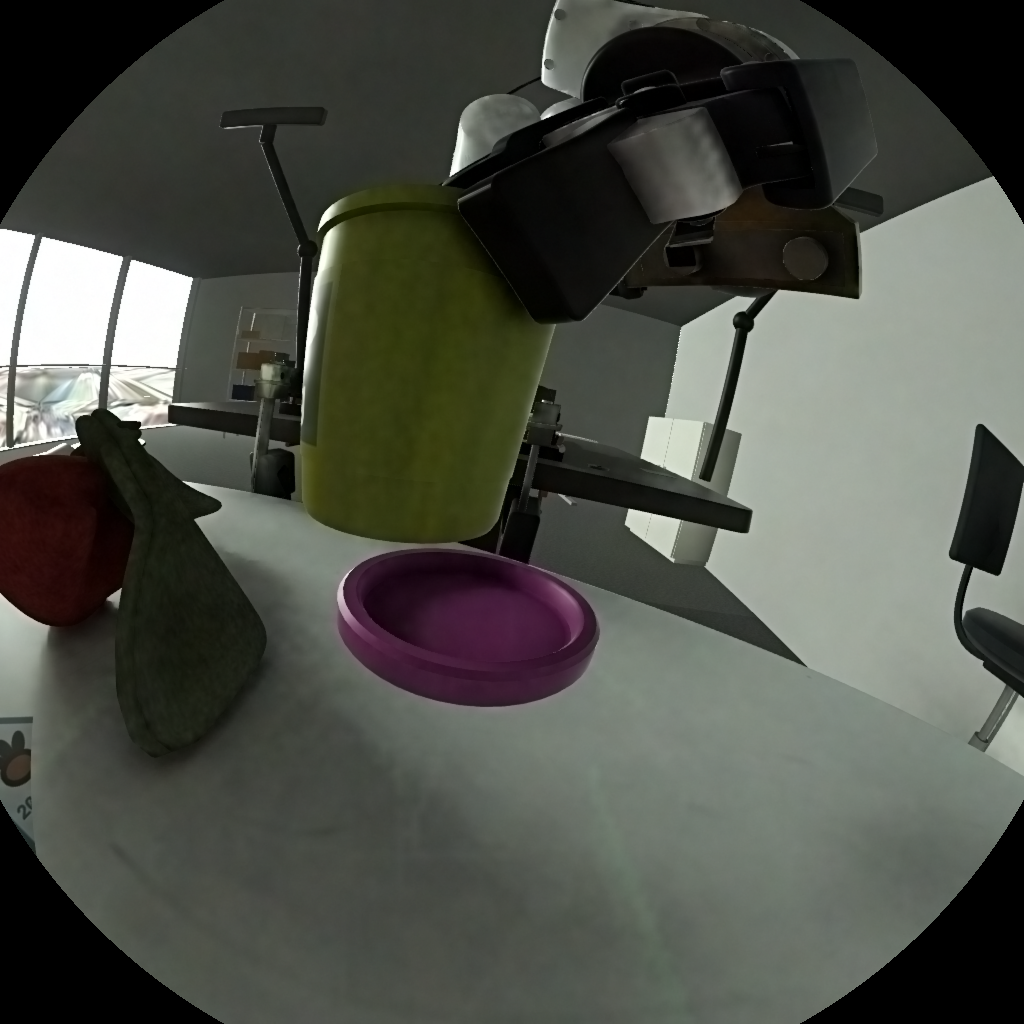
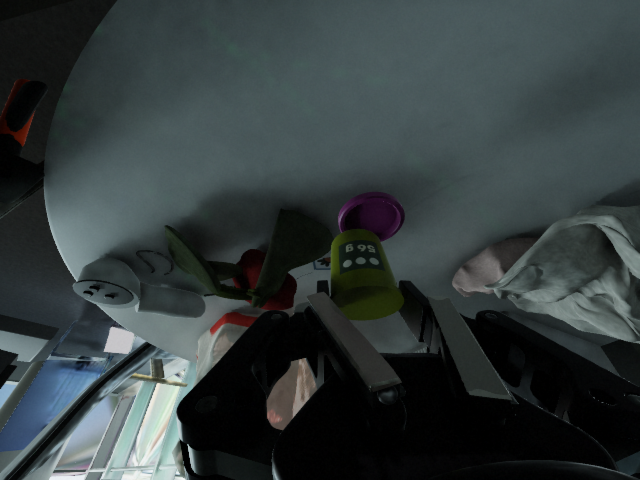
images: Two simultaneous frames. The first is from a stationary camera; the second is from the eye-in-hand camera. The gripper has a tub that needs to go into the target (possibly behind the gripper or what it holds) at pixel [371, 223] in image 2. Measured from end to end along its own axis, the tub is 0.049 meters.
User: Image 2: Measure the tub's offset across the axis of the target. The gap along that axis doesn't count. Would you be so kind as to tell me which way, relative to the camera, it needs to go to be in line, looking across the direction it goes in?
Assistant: Toward the camera

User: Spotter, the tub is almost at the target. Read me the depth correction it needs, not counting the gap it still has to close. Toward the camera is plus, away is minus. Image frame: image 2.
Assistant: +7 mm

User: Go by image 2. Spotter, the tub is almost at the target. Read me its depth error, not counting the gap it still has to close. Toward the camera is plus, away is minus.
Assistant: -7 mm

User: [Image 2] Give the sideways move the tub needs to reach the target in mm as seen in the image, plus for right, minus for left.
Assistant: +15 mm
